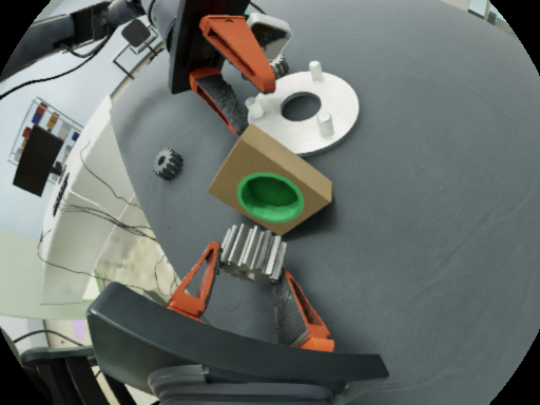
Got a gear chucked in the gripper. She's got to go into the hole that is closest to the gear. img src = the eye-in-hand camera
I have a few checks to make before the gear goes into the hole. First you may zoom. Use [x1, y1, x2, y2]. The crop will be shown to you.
[200, 130, 350, 280]
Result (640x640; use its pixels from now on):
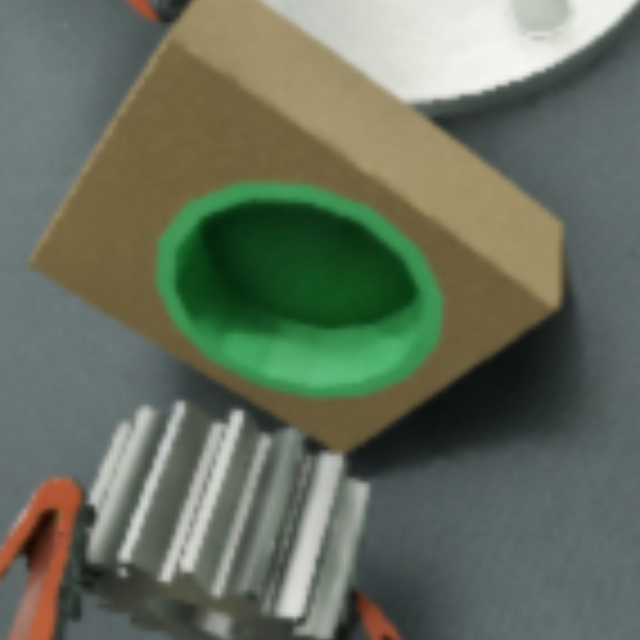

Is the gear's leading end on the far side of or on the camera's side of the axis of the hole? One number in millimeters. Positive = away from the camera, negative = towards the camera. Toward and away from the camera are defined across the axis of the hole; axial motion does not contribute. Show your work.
Leading end at [244, 474], hole at [295, 301]
Gap along the axis ≈ 29.2 mm
Pushed straight in, it lands at [286, 342]
Its miss has a component of 41.9 px away from the camera
Scale that way ≈ 3.81 px/mm
Offset = 41.9 / 3.81 = 11.0 mm
Answer: 11.0

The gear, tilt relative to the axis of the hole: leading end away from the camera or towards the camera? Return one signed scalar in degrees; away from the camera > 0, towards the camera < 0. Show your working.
If it were straight, the gear would be seen about 58° from end-on
It's seen about 66° from end-on
Its back end leans 66 - 58 = 8° away from the camera, so its leading end points towards the camera
Answer: -8

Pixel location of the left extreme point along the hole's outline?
[173, 261]

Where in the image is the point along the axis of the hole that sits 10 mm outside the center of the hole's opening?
[281, 343]

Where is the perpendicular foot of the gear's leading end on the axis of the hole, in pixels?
[251, 435]
